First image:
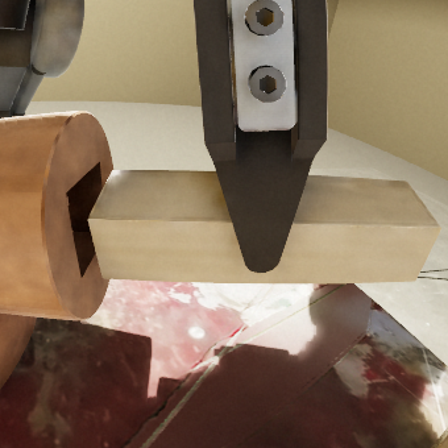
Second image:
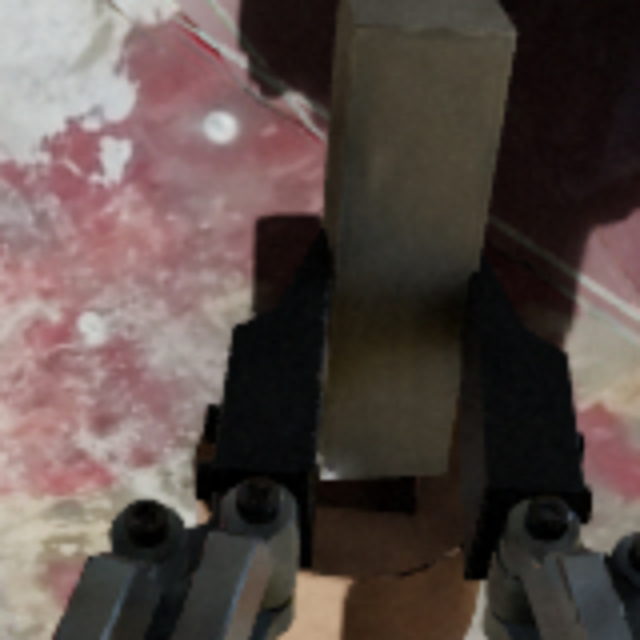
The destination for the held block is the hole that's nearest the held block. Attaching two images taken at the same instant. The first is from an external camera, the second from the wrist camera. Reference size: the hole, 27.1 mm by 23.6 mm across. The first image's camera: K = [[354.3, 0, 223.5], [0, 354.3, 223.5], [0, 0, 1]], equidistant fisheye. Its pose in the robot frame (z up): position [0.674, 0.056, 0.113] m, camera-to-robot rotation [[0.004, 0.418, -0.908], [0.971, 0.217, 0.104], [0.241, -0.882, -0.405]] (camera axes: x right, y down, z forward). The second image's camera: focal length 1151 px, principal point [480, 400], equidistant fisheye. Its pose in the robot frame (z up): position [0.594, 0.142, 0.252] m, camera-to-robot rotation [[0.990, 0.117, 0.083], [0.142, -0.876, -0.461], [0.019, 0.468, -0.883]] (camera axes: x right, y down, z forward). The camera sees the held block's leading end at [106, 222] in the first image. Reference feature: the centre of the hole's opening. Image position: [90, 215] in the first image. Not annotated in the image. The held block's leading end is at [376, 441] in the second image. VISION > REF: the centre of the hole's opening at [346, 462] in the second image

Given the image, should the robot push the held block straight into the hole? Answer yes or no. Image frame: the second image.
No. Roll the held block 12° clockwise, as seen from its rear end. Shift the held block 0.52 cm left. Then slide it straight in.
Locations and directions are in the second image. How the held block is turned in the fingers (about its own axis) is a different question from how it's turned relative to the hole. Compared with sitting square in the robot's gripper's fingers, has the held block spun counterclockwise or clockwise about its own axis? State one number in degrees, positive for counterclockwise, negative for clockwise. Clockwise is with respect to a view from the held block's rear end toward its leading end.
9
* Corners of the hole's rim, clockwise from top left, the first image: [66, 192], [99, 161], [107, 232], [81, 278]
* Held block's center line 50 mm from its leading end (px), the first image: [299, 227]
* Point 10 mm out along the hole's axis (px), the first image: [124, 215]
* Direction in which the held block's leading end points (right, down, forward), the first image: [-1.00, -0.02, -0.03]
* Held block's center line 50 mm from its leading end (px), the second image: [401, 205]
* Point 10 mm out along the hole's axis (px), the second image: [349, 423]
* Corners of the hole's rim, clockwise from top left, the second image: [282, 414], [421, 427], [416, 515], [266, 501]
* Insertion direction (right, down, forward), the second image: [-0.12, 0.75, 0.65]
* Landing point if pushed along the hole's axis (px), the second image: [374, 466]
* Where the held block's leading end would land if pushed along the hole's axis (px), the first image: [83, 222]
